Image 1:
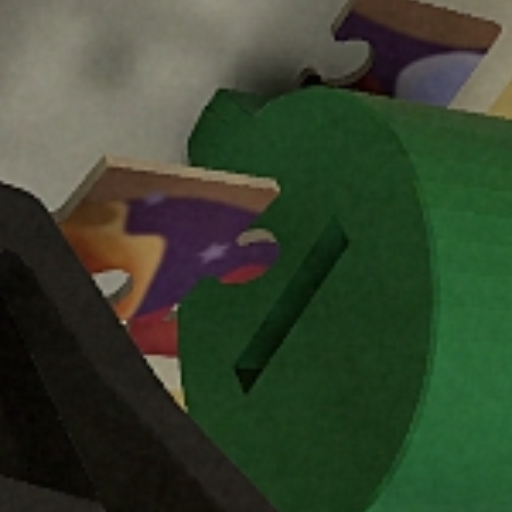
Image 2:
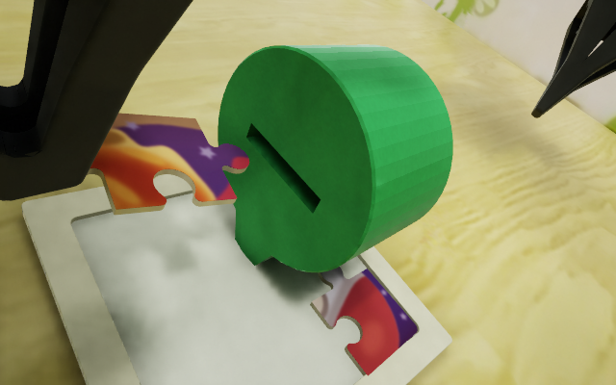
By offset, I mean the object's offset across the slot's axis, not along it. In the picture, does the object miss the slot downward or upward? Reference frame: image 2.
It misses upward in the picture.
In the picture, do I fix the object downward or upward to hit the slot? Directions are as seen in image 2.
Fix it downward in the picture.
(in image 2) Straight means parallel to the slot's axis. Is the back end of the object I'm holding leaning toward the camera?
Yes.
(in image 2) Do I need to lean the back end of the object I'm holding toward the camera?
No.
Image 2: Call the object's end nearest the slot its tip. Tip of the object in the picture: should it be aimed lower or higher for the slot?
higher
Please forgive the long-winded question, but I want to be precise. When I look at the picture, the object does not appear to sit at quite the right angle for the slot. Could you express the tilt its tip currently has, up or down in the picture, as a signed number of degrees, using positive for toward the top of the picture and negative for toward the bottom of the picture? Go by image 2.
-11°
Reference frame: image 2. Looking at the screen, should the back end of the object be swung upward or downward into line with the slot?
downward
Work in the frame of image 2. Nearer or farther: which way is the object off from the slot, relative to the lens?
Farther
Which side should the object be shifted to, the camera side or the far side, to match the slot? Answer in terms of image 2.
The camera side, 6.2 mm.
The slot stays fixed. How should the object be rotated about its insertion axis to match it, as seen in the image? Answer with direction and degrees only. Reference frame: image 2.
counterclockwise 5 degrees
